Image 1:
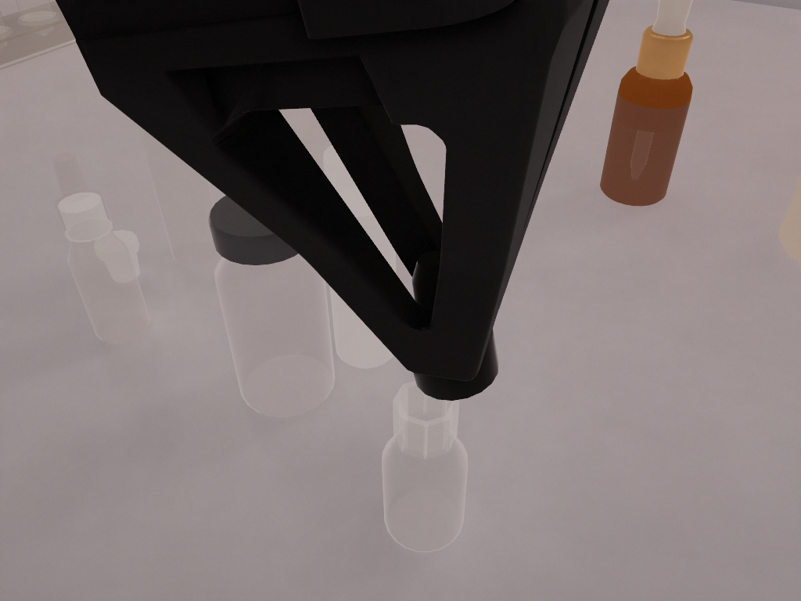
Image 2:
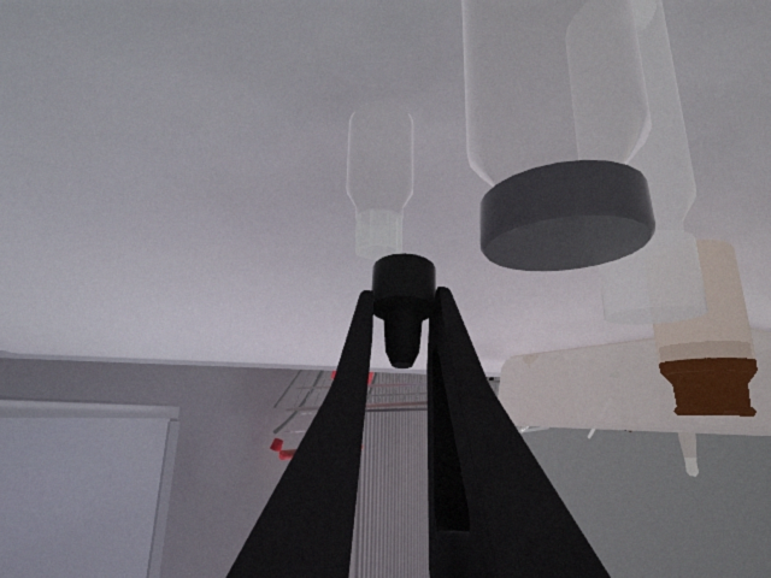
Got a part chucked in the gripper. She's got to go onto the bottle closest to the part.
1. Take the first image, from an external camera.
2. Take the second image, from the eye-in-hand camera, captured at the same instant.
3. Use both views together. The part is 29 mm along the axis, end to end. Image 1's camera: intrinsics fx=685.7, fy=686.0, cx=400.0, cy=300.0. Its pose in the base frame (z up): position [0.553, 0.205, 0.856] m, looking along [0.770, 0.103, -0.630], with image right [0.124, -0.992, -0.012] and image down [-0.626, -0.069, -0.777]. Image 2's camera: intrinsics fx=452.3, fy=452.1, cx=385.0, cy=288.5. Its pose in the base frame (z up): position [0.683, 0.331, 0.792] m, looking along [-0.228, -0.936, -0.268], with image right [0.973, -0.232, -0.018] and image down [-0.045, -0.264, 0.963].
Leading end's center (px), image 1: (456, 370)
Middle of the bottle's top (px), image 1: (426, 400)
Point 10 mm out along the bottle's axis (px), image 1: (426, 367)
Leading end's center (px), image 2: (404, 269)
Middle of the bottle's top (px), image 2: (378, 252)
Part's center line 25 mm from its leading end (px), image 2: (403, 350)
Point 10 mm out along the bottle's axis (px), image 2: (378, 286)
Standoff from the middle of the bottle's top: 3.6 mm
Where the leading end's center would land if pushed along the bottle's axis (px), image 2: (404, 257)
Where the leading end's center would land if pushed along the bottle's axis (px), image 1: (455, 382)
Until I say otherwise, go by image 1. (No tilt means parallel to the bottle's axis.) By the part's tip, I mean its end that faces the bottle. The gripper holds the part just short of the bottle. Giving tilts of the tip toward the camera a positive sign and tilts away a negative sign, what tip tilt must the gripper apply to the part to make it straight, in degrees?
-3.0°
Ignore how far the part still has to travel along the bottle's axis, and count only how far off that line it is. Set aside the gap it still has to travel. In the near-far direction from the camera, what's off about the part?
It's too far from the camera.
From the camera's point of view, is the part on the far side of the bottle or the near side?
The far side
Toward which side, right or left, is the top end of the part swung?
left
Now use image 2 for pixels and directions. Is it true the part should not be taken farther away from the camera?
Yes
